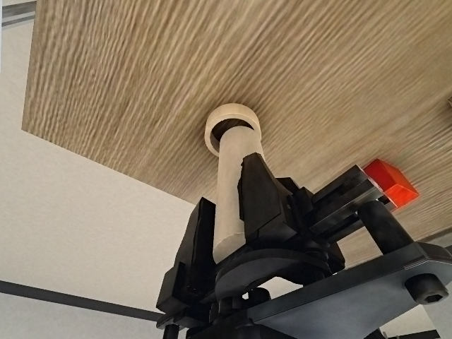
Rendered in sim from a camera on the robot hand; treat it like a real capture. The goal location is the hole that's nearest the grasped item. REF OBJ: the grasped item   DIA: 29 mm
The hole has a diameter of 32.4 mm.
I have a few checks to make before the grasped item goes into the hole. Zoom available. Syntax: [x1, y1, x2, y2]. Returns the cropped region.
[190, 100, 290, 200]
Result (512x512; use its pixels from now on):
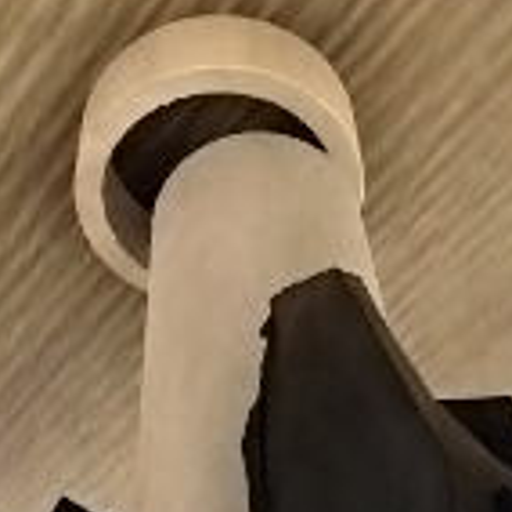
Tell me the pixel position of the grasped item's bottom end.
(255, 228)
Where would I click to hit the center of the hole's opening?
(218, 198)
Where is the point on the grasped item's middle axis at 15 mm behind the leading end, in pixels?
(260, 283)
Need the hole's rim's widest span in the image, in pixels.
232
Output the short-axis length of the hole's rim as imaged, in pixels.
194
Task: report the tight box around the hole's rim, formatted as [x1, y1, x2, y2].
[102, 93, 333, 288]
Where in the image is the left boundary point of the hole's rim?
(102, 202)
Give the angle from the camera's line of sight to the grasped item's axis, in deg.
29
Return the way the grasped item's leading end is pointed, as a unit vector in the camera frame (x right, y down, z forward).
[0.01, -0.57, 0.82]
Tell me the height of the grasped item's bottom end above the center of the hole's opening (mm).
2.9
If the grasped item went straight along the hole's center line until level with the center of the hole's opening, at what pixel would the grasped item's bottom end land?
(255, 216)
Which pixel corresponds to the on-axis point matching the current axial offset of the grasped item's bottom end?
(218, 210)
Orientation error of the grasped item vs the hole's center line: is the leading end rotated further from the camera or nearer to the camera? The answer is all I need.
further
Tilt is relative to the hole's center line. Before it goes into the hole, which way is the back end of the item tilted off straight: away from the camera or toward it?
The back end is tilted 7° toward the camera.
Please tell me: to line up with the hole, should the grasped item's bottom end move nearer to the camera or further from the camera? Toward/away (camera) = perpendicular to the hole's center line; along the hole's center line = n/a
nearer
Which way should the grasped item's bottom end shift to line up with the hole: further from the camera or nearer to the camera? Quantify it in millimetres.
3.3 mm nearer
